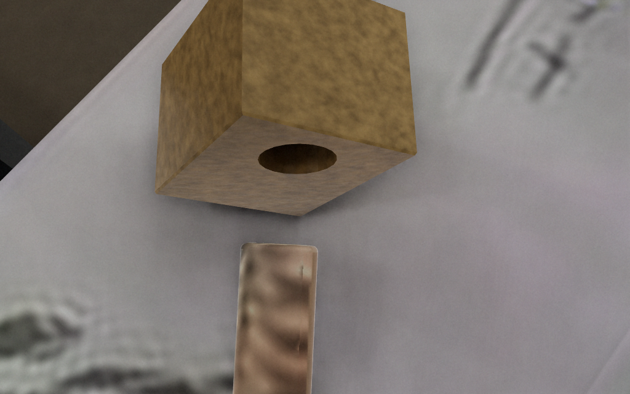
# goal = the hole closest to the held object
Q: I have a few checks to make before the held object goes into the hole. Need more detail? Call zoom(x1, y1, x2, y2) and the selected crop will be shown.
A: zoom(70, 44, 420, 394)
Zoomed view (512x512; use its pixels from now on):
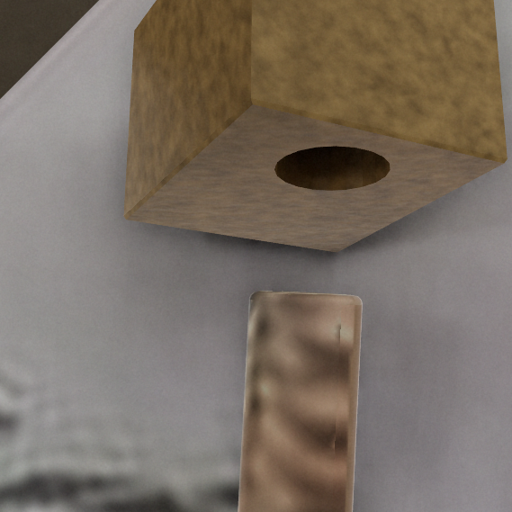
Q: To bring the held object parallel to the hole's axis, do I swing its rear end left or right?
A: Right
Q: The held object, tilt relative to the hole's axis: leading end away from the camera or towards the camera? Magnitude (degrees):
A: Towards, 16.0°
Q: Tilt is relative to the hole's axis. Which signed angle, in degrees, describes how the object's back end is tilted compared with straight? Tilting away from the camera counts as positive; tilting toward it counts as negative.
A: +16.0°
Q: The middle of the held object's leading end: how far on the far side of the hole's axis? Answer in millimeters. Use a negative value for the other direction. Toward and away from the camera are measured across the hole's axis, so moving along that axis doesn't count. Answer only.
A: -3
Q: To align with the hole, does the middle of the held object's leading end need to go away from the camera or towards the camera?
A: Away
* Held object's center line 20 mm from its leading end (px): (297, 459)
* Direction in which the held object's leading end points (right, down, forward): [0.05, -1.00, 0.06]
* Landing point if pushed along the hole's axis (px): (305, 161)
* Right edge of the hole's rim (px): (390, 168)
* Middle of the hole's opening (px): (332, 169)
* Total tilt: 16.5°
